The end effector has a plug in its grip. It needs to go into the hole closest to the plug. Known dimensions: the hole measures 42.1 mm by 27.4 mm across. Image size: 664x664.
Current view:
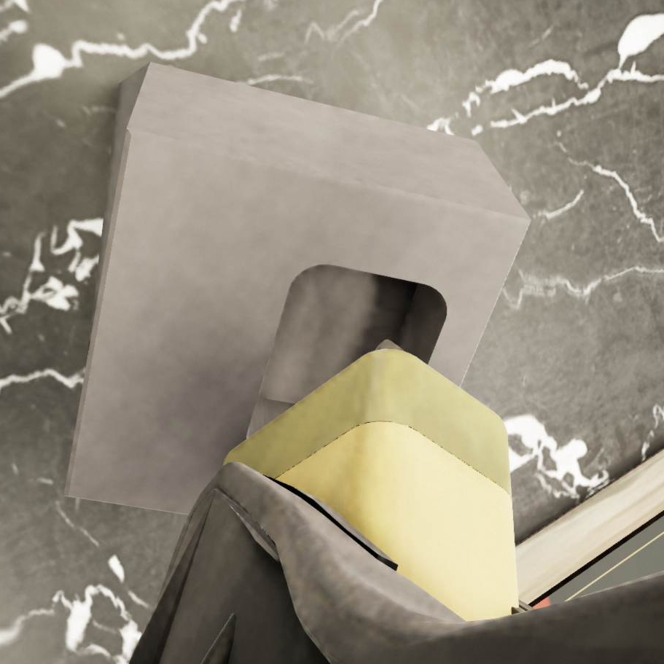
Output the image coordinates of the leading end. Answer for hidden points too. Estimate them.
(366, 364)
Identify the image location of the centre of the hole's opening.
(343, 378)
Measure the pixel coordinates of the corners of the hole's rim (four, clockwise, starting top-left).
(298, 257), (457, 291), (381, 480), (240, 457)
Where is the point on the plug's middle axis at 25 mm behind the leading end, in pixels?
(354, 490)
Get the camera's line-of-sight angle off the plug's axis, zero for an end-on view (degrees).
46.6 deg
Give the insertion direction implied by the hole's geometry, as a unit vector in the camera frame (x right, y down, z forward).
[-0.06, -0.50, 0.87]
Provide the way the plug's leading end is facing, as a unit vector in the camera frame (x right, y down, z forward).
[0.13, -0.67, 0.73]
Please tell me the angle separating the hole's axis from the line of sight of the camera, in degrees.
35.4 deg
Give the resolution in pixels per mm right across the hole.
5.7
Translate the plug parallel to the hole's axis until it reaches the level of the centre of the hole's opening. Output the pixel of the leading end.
(362, 344)
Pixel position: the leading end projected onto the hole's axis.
(346, 399)
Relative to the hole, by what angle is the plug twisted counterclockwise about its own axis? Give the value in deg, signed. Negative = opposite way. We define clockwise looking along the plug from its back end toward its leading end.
-24.9
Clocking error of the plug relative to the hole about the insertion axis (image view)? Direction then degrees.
CW 24.9 deg
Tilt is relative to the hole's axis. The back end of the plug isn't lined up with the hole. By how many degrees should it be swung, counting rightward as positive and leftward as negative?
+12.6°
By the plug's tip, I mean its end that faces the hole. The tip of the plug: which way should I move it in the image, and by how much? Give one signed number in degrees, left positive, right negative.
12.6°
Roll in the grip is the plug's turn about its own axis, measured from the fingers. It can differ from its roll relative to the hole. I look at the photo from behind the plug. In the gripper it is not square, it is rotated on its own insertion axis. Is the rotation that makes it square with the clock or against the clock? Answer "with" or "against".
against
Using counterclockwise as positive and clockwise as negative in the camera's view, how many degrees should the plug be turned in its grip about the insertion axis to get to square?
+6.7°
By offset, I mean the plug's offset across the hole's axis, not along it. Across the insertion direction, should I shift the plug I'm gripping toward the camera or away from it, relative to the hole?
I should shift it away from the camera.
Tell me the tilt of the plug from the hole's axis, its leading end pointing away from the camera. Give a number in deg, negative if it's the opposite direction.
-10.7
